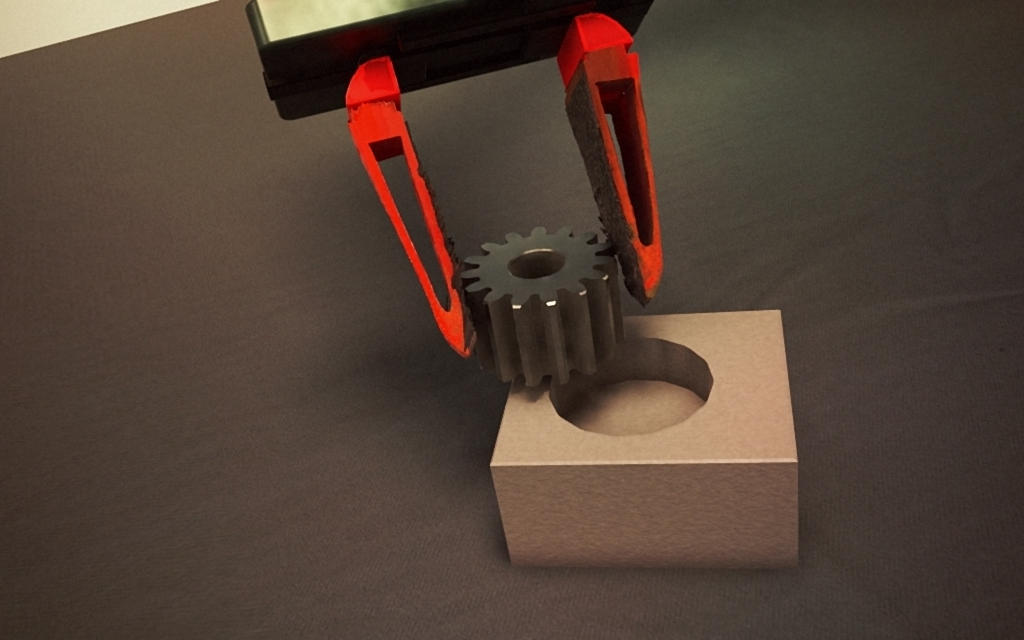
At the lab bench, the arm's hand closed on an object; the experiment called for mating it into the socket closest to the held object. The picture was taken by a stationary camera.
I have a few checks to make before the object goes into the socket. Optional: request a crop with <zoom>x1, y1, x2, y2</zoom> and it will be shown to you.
<zoom>290, 100, 830, 640</zoom>
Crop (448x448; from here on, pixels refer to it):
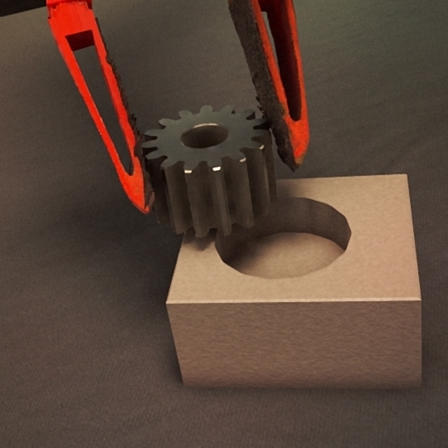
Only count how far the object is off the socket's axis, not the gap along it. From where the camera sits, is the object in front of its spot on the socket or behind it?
behind
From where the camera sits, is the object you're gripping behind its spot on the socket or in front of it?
Behind
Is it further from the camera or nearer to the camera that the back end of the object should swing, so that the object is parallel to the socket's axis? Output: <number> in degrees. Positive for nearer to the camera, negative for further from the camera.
0
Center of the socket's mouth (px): (282, 235)
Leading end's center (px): (214, 200)
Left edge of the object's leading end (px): (152, 208)
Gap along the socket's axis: 6 mm
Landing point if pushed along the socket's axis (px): (217, 215)
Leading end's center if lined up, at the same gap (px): (280, 219)
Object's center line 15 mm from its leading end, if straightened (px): (208, 162)
